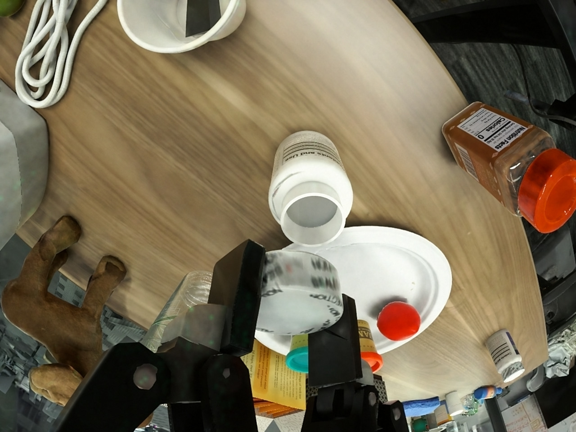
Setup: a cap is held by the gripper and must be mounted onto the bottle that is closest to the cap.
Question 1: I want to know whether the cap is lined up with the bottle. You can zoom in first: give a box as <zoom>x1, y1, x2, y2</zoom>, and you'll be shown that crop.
<zoom>160, 140, 360, 340</zoom>
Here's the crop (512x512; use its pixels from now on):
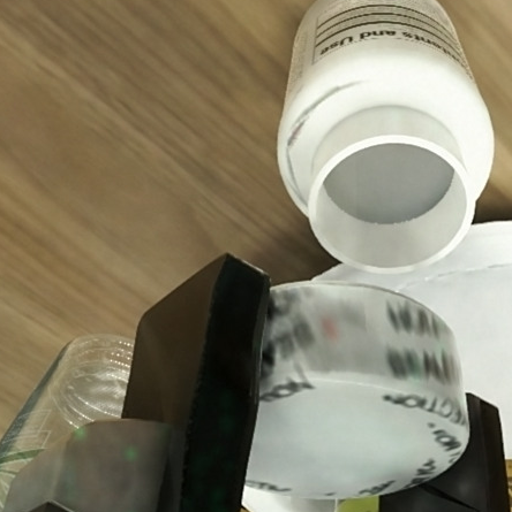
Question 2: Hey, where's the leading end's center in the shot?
(329, 354)
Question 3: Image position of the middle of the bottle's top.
(391, 209)
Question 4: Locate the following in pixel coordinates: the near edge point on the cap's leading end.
(320, 273)
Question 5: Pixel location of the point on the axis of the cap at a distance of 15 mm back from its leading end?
(327, 443)
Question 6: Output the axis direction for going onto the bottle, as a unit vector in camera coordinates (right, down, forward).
[0.02, -0.54, 0.84]
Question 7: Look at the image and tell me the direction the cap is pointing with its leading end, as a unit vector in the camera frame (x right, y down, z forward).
[0.01, -0.70, 0.72]
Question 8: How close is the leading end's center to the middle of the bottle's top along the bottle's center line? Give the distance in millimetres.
34.3 mm
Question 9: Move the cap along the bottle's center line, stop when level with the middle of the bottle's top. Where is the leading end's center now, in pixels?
(332, 224)
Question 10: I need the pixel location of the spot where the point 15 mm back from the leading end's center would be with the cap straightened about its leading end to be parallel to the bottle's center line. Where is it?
(326, 432)
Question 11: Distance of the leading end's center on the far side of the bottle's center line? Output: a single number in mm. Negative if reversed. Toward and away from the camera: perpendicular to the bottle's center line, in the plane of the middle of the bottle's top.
3.1
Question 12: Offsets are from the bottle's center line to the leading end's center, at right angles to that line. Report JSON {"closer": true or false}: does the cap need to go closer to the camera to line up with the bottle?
{"closer": true}
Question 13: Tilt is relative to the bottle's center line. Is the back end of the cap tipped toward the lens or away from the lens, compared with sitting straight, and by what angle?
Away from the lens, 12°
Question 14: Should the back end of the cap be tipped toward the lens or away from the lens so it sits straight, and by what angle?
Toward the lens, 12°
